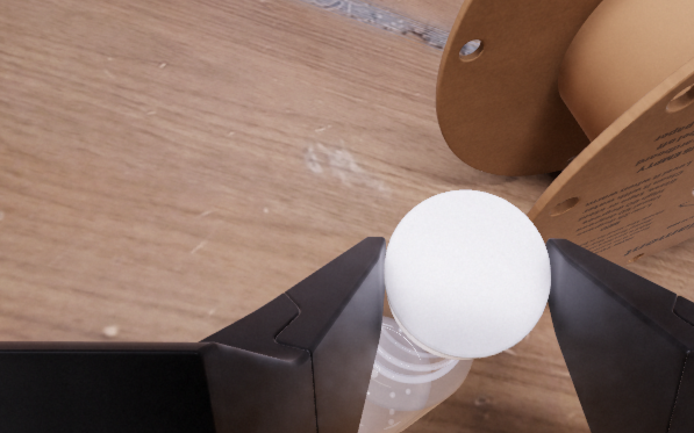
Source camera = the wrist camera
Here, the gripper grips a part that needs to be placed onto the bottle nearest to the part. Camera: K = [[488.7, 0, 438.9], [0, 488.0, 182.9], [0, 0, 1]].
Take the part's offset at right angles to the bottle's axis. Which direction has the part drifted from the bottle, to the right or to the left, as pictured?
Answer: It has drifted to the right.
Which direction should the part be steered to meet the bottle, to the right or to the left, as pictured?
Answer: It should be steered to the left.
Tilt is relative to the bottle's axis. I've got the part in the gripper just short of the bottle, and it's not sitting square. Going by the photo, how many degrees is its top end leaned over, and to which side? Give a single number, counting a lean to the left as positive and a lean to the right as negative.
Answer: 13°
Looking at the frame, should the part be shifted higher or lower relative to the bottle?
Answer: Lower
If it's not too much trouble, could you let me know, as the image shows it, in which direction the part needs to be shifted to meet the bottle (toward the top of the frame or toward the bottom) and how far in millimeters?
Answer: Toward the bottom of the frame, 1 mm
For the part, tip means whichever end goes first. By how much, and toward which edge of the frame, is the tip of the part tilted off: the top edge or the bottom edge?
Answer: 16° toward the top edge
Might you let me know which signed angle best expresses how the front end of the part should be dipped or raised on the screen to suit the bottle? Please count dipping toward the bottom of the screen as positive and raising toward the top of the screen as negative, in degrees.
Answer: +16°
